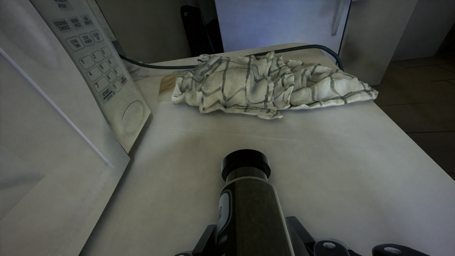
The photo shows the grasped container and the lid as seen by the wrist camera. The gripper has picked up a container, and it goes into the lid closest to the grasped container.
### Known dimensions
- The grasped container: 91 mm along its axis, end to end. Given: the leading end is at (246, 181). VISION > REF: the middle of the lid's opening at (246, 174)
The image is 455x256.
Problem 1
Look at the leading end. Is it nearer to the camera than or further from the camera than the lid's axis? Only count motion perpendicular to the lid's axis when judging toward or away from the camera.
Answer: Nearer
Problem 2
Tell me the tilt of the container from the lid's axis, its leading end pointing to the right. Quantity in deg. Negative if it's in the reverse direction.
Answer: +1
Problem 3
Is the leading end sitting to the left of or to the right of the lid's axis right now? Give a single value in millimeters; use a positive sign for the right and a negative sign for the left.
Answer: 0
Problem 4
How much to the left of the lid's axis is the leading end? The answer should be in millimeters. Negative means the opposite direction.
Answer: 0
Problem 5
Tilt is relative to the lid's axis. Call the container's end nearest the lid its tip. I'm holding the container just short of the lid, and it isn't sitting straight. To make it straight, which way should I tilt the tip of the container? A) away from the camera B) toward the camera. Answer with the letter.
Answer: B
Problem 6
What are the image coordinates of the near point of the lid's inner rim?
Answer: (244, 162)
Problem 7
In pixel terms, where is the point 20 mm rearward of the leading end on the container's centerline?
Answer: (248, 202)
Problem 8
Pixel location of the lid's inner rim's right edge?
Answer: (265, 173)
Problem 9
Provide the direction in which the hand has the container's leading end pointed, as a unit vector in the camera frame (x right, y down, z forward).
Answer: [0.02, -0.52, 0.85]
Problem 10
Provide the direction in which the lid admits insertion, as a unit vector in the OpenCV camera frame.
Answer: [-0.02, -0.64, 0.77]
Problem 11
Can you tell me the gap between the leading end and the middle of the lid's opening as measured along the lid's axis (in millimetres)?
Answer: 8 mm
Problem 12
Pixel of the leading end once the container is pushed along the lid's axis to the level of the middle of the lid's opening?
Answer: (245, 172)
